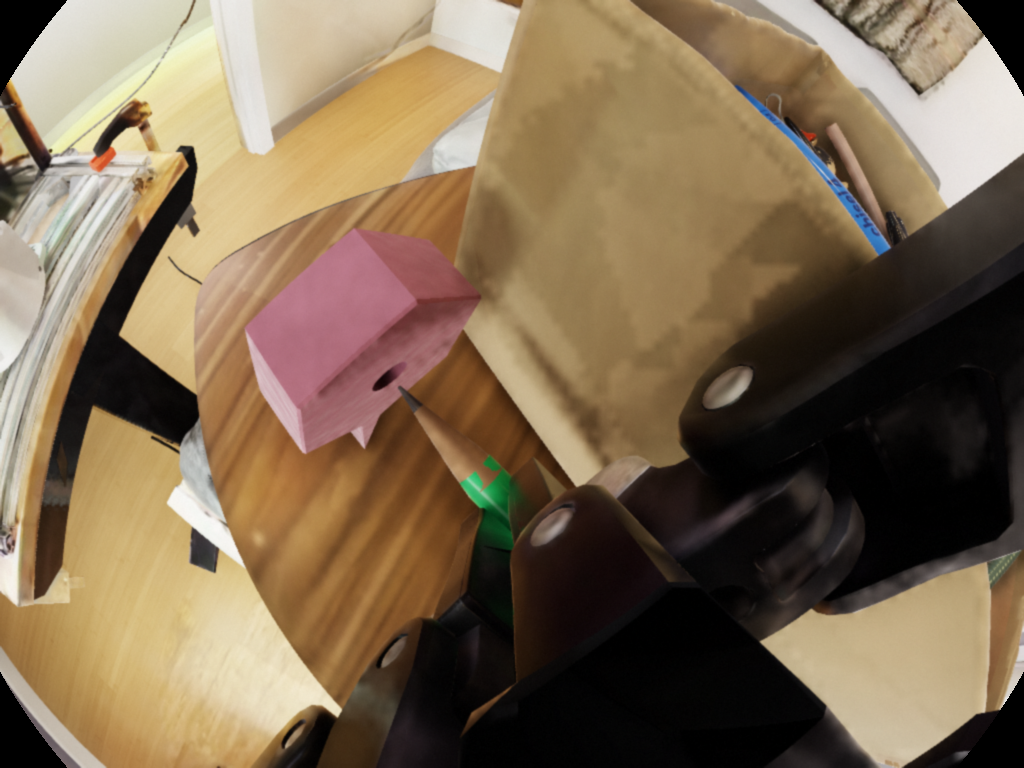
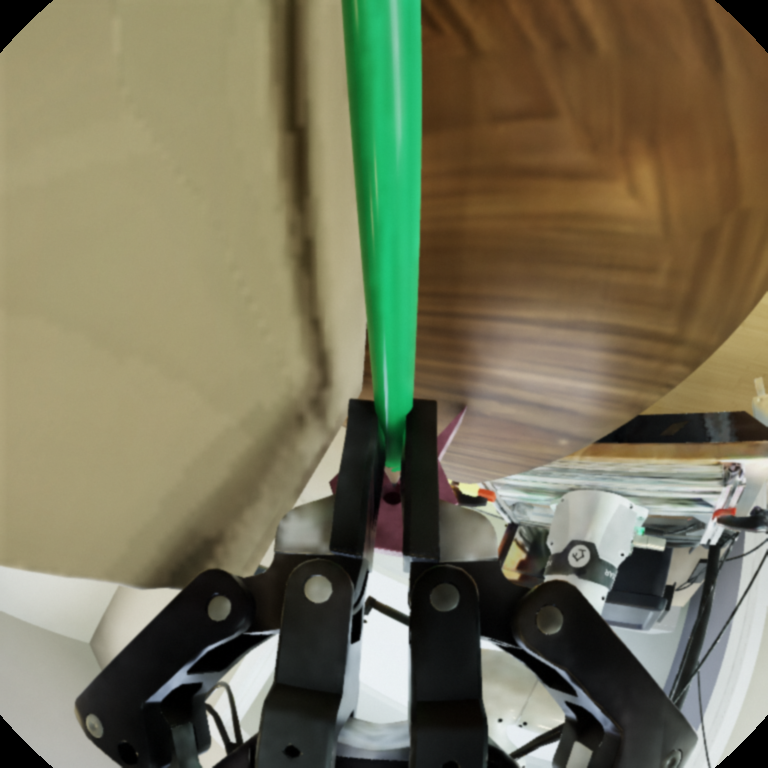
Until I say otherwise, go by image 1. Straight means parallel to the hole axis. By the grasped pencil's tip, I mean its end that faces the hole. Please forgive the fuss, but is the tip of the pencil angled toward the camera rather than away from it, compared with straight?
Yes
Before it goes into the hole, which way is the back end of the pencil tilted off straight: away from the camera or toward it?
The back end is tilted 4° away from the camera.
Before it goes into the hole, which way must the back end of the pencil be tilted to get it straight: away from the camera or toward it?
The back end must be tilted 4° toward the camera.
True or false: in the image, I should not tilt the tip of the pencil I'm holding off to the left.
True
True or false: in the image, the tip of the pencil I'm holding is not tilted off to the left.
False
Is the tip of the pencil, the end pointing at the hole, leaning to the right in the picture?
No
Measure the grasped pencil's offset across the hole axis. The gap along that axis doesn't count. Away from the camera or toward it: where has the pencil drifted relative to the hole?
Away from it
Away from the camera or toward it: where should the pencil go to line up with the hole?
Toward it
